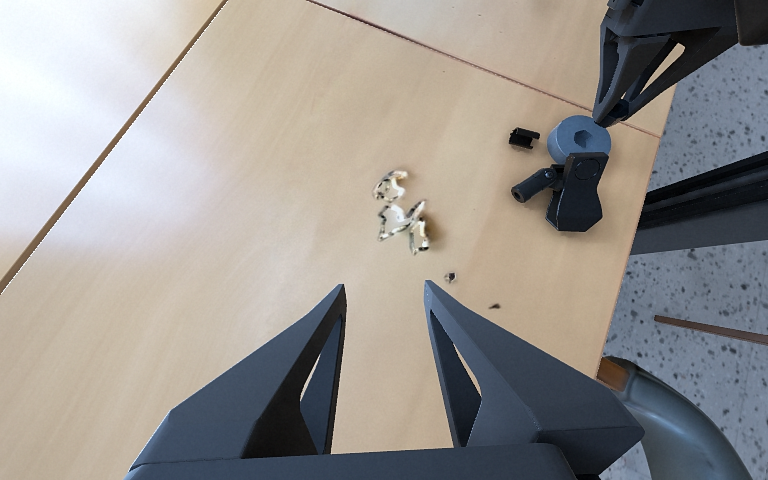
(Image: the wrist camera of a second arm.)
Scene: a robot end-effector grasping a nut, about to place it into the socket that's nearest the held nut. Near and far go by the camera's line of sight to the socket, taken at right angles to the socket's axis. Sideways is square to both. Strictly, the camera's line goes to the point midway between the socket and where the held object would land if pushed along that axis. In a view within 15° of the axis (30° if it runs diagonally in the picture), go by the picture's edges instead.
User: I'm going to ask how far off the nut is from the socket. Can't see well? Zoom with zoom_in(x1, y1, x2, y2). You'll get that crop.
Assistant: zoom_in(550, 90, 650, 190)
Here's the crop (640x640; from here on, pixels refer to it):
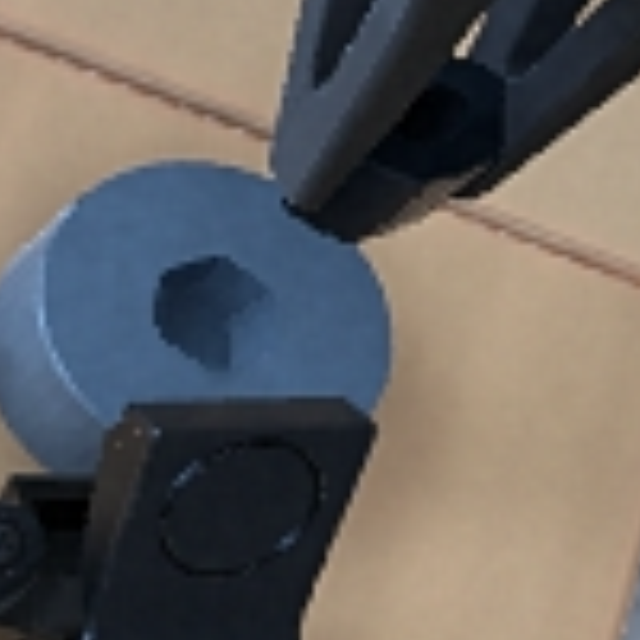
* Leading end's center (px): [356, 183]
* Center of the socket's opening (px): [216, 312]
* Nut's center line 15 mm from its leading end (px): [428, 118]
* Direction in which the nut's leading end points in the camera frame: [0.24, 0.12, 0.96]
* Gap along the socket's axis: 0.0309 m
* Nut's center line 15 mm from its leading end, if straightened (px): [453, 110]
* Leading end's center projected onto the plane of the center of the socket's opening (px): [189, 306]
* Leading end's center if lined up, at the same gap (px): [386, 190]
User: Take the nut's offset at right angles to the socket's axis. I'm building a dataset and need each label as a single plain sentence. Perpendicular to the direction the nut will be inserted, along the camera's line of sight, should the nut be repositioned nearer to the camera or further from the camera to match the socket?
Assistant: It should be repositioned further from the camera.
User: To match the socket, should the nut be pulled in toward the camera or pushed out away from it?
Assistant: Pushed out
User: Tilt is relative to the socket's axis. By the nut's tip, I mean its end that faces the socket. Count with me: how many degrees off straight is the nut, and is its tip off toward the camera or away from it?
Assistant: 13 degrees, away from the camera.
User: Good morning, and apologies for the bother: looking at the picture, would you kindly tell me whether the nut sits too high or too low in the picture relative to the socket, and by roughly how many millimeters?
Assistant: Too high, by 3.7 mm
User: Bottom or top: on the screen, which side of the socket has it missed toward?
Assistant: top
